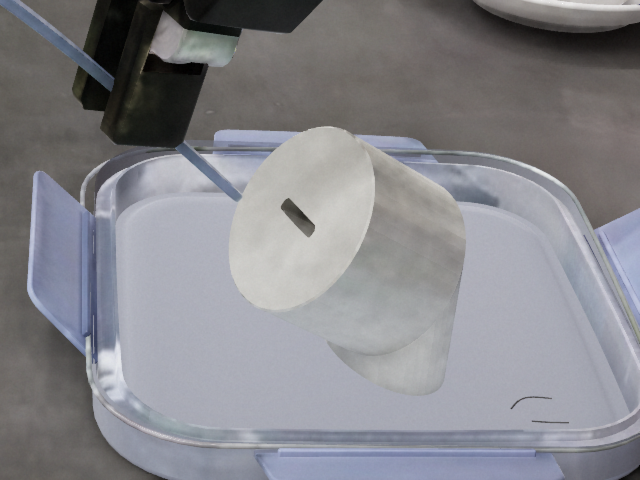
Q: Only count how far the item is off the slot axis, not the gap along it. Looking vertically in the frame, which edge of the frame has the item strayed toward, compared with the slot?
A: The bottom edge

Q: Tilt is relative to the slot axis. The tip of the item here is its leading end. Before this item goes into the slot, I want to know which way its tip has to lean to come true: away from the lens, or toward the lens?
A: Toward the lens

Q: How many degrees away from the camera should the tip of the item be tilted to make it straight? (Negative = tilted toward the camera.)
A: -6°

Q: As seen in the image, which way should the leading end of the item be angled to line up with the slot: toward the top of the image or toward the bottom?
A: top

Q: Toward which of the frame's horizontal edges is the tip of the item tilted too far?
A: Toward the bottom edge

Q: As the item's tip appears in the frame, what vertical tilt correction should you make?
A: Tip tilted up
